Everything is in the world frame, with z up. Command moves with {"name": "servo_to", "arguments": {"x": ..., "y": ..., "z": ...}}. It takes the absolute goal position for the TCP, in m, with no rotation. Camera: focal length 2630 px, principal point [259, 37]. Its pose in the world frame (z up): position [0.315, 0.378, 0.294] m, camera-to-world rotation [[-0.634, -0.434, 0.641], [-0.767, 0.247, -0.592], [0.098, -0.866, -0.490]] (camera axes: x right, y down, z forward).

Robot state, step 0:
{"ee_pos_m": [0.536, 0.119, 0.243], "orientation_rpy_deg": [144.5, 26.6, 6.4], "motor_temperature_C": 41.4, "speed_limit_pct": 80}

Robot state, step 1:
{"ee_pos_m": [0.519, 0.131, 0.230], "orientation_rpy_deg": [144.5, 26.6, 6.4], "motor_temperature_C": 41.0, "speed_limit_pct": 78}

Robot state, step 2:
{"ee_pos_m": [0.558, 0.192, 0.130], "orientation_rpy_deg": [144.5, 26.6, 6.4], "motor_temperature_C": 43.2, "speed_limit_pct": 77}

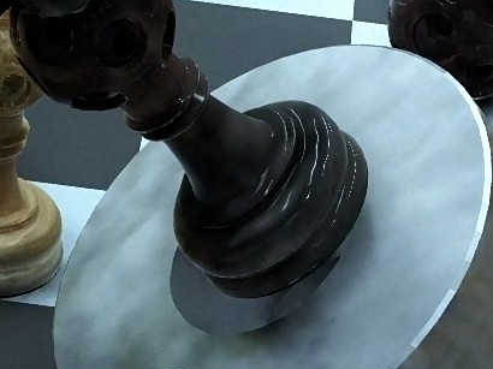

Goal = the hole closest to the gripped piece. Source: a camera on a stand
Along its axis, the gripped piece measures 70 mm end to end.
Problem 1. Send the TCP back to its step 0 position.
{"name": "servo_to", "arguments": {"x": 0.536, "y": 0.119, "z": 0.243}}
